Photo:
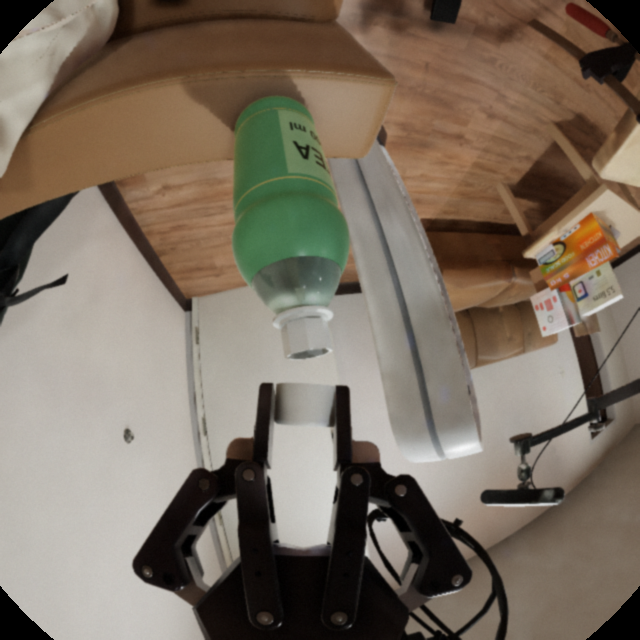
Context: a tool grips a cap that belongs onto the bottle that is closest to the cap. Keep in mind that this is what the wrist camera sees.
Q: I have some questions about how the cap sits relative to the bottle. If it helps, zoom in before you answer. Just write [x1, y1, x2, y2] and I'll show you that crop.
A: [260, 320, 390, 450]
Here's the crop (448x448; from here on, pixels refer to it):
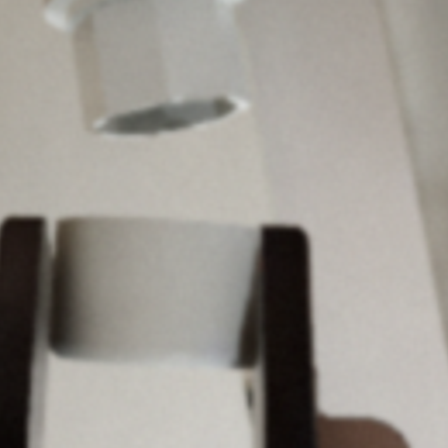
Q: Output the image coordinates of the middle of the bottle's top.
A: (169, 118)
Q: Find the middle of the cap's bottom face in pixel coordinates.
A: (162, 229)
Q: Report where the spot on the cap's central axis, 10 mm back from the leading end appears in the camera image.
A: (158, 299)
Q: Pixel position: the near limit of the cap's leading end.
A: (159, 217)
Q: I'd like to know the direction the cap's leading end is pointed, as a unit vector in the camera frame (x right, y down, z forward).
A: [0.04, -0.94, 0.33]
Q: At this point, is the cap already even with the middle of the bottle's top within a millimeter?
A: no
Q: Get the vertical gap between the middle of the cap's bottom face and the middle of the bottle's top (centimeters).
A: 1.62
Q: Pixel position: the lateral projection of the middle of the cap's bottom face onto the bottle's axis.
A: (186, 227)
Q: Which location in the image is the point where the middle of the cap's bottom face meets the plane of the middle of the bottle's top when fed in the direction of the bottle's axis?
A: (145, 119)
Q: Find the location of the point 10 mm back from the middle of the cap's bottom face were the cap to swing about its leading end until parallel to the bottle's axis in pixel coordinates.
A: (173, 299)
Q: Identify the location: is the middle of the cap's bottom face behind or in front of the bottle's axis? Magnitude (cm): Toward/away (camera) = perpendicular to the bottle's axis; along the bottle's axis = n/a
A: Hard to tell from this view: probably between 0.90 cm in front and 0.20 cm behind. I'd look again from closer, or from another side.
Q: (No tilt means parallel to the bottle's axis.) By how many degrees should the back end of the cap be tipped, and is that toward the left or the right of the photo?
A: 12°, toward the right.
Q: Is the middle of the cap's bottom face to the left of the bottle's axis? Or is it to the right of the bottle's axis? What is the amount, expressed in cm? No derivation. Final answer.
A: 0.35 cm left
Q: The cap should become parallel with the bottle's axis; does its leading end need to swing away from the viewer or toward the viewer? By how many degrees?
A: 1° toward
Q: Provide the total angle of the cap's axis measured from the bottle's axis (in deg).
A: 12
